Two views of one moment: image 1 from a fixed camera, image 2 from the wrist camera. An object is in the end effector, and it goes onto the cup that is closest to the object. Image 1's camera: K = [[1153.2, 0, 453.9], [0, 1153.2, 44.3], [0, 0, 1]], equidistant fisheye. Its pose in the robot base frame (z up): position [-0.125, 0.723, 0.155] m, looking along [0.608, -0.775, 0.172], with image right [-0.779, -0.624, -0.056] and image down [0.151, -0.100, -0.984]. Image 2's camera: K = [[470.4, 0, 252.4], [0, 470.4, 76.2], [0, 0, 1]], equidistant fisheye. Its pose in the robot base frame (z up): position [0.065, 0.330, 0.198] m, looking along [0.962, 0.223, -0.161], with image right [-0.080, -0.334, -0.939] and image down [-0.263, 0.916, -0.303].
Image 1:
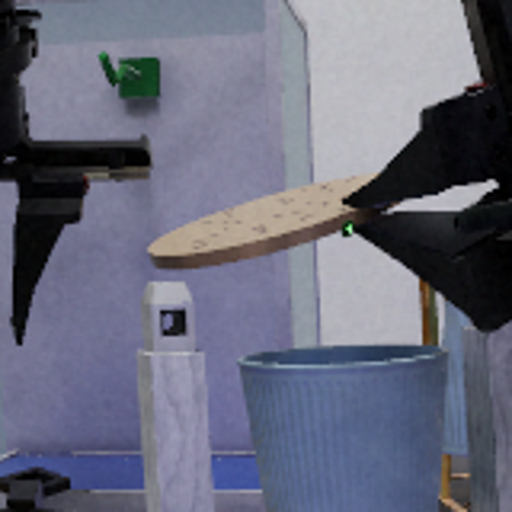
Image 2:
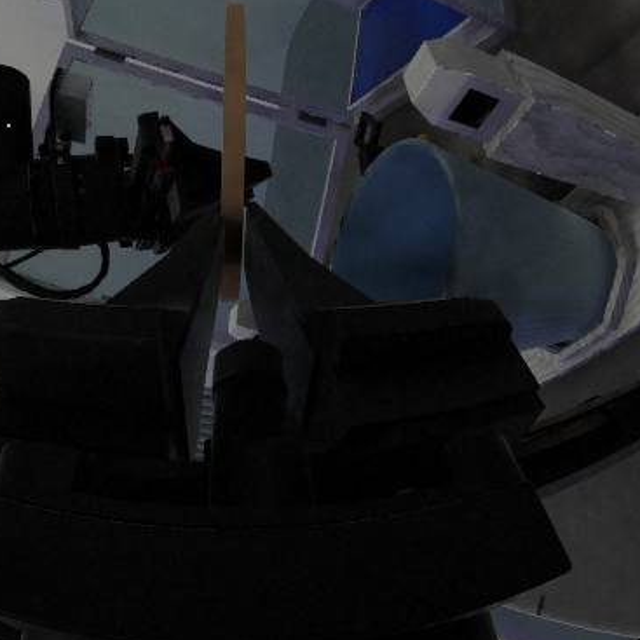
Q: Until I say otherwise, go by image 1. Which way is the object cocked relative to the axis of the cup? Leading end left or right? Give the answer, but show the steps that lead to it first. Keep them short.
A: Leading end at (281, 225)
10 mm back along its center line: (274, 202)
If it were straight, that would be at (280, 201)
The difference has a component of 5.6 px left
At about 2.41 px/mm, that's 5.6 / 2.41 = 2.3 mm
Its tail end leans asin(2.3 / 10) = 13° that way, so its leading end points right
Final answer: right

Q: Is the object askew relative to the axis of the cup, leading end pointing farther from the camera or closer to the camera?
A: farther

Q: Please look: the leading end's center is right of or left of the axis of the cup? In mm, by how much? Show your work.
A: Leading end at (281, 225), cup at (343, 353)
Gap along the axis ≈ 51.6 mm
Pushed straight on, it lands at (287, 349)
Its miss has a component of 55.2 px left
Scale that way ≈ 2.5 px/mm
Offset = 55.2 / 2.5 = 22.1 mm
Final answer: 22.1 mm left

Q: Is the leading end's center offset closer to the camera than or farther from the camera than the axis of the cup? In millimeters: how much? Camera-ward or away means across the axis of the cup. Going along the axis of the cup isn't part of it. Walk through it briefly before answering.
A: Image 1: leading end at (281, 225), cup at (343, 353)
Image 2: leading end at (238, 151), cup at (381, 252)
Let g be the gap along the axis, d the offset away from image 1's camera, and s the offset to the right in image 1
s ≈ -22.1 mm
In image 1 it looks 54.2 mm out along the axis: 1.0 g + 0.09 d = 54.2
In image 2 it looks -25.2 mm across the axis (down is positive): -0.96 d - 0.26 s = -25.2
Solving: g = 51.3 mm, d = 32.2 mm
Final answer: 32.2 mm farther
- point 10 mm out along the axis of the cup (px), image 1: (341, 328)
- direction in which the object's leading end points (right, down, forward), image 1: [0.26, 0.96, 0.05]
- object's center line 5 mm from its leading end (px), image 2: (224, 151)
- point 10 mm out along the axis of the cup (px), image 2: (356, 247)
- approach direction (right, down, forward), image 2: [0.94, 0.30, 0.16]
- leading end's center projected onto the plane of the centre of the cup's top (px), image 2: (358, 184)
